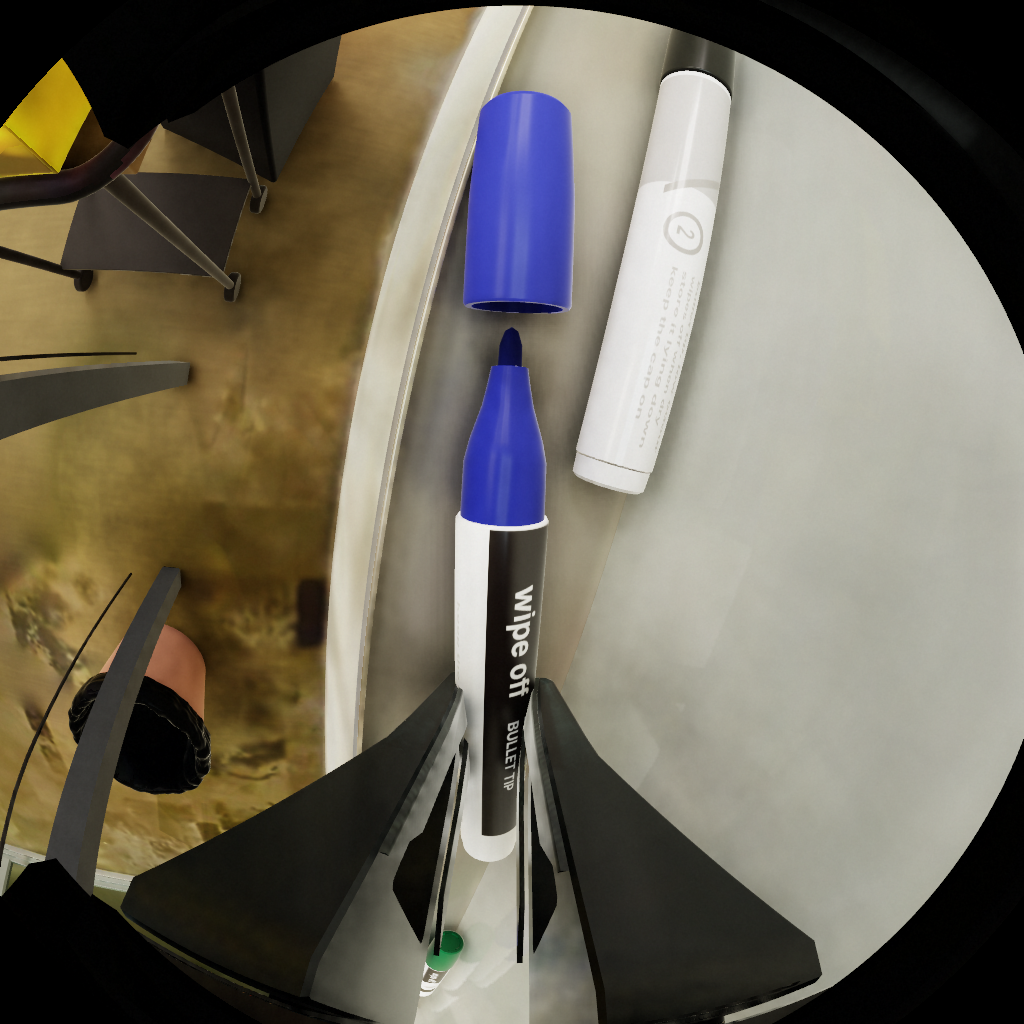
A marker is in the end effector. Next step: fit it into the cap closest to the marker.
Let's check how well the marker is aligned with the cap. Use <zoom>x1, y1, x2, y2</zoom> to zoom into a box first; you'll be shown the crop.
<zoom>420, 280, 620, 480</zoom>
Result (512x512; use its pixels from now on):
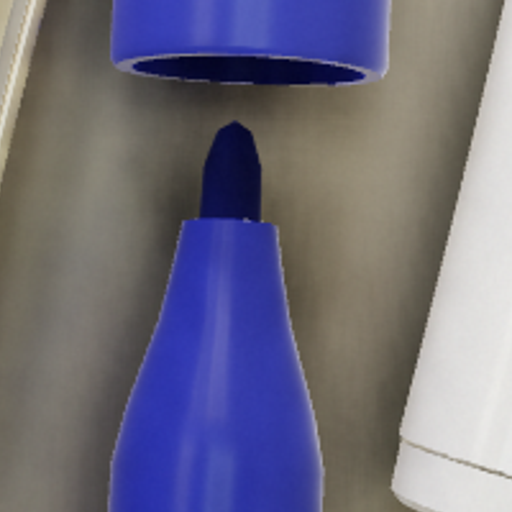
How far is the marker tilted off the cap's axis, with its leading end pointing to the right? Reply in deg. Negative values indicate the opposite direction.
0
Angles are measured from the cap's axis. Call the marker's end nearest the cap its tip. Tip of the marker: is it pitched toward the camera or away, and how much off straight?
Away, 7°
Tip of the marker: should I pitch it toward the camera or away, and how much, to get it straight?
Toward, 7°
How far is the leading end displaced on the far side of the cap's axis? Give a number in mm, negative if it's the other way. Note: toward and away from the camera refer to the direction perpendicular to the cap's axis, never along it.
+5.0
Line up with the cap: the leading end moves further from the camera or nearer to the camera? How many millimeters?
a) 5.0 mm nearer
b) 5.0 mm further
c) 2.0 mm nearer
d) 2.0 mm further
a
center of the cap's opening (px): (248, 70)
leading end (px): (235, 119)
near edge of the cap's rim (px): (250, 56)
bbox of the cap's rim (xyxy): [131, 55, 365, 82]
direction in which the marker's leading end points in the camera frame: [0.05, -0.97, -0.23]
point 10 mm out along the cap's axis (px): (242, 218)
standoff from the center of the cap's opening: 3.1 mm
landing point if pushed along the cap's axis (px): (237, 77)
